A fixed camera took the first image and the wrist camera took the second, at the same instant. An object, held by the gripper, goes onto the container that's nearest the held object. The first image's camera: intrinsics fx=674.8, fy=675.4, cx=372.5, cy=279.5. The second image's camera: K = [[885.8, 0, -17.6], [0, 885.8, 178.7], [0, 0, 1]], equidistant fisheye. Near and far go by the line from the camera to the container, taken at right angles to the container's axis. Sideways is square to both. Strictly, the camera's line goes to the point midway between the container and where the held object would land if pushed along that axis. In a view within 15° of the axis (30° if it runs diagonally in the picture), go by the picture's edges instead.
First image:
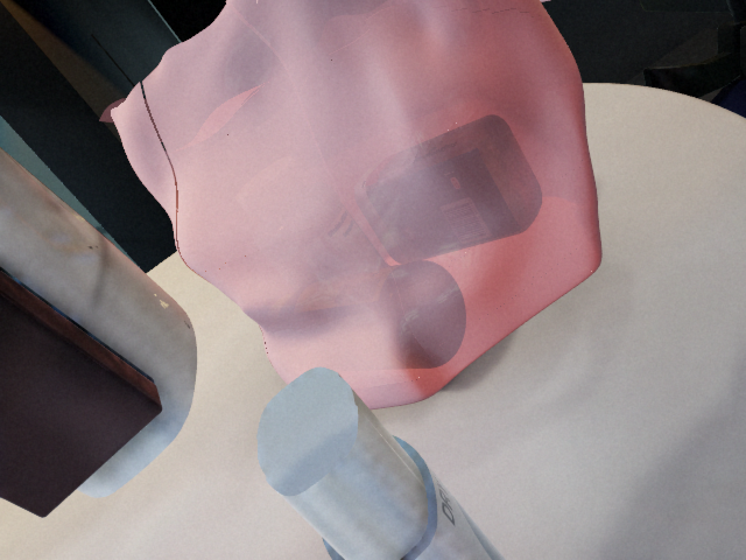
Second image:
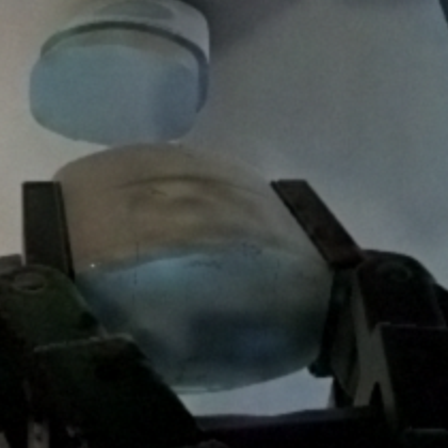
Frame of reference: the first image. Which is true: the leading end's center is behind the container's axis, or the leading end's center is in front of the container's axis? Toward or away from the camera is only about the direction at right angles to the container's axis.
In front

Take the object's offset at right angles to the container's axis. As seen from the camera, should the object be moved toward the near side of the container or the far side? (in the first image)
far

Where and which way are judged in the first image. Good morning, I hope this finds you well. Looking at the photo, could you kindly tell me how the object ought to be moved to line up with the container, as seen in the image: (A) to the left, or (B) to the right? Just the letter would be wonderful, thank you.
B

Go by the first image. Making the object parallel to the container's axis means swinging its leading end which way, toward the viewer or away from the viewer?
Toward

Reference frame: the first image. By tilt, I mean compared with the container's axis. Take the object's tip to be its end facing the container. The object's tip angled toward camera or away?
away
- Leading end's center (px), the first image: [127, 381]
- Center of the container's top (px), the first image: [304, 423]
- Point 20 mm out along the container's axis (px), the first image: [244, 358]
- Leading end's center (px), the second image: [159, 210]
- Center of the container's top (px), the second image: [112, 96]
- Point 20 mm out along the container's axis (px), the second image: [102, 116]
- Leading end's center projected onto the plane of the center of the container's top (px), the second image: [168, 160]
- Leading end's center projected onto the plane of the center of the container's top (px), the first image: [257, 507]

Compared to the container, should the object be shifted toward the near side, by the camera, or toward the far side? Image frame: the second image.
Toward the near side, 10.6 mm.

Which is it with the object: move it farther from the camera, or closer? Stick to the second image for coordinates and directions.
Move it closer to the camera, 10.6 mm.
